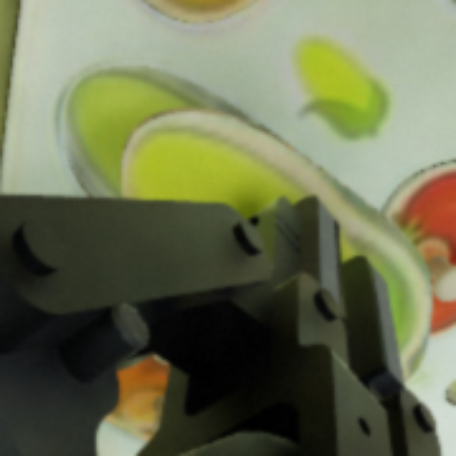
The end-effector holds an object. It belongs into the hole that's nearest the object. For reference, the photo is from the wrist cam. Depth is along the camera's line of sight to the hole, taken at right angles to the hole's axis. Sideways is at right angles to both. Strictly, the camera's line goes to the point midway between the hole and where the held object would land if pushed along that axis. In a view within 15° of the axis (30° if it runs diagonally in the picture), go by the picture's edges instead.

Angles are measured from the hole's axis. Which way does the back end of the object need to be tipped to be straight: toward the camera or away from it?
The back end needs to be tipped away from the camera.

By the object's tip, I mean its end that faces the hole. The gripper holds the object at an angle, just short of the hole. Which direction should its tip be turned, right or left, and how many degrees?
Left, 2 degrees

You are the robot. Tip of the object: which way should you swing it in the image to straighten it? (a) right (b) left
b

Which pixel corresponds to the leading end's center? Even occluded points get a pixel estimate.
(277, 269)

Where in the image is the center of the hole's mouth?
(199, 198)

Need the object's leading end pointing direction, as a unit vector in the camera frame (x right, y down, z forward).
[-0.19, -0.40, 0.90]

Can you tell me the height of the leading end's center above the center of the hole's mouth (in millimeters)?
35.7 mm

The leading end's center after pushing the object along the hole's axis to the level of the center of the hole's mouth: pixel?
(230, 187)
